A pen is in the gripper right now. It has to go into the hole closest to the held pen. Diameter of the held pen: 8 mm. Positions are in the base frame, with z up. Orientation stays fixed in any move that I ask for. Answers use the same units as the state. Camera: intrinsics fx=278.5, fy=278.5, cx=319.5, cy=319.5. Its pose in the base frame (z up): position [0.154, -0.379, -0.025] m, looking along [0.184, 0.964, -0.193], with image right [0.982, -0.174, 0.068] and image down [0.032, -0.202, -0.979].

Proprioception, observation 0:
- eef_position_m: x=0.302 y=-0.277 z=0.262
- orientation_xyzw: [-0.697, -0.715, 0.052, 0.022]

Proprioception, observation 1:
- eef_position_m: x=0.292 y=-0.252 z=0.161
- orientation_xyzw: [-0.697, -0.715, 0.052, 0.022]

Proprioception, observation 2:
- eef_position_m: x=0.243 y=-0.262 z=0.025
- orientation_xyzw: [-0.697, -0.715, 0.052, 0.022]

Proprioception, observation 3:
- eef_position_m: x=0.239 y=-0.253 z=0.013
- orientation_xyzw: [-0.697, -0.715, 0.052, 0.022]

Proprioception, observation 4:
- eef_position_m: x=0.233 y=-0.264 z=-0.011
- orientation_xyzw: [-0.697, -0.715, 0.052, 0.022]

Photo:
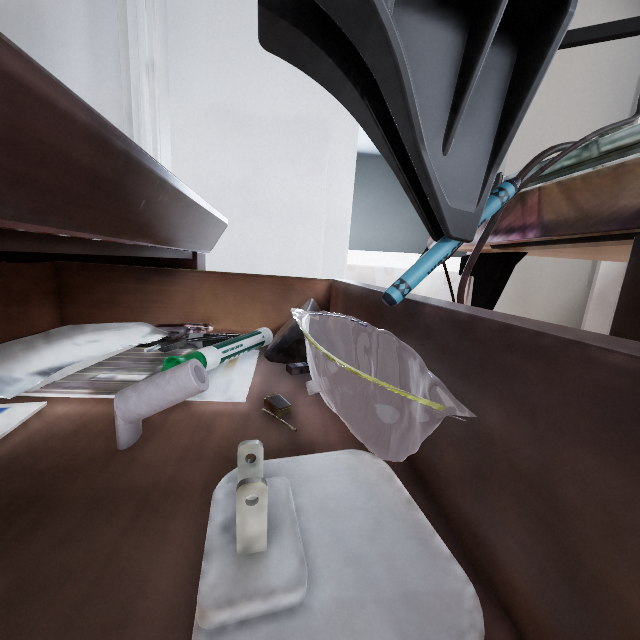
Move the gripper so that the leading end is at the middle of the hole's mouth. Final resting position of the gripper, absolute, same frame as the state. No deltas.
x=0.153 y=-0.252 z=-0.049
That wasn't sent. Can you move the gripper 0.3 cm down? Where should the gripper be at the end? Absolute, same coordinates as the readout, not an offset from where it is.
x=0.233 y=-0.264 z=-0.014
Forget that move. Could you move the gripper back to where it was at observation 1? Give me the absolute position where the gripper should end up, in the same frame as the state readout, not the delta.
x=0.292 y=-0.252 z=0.161
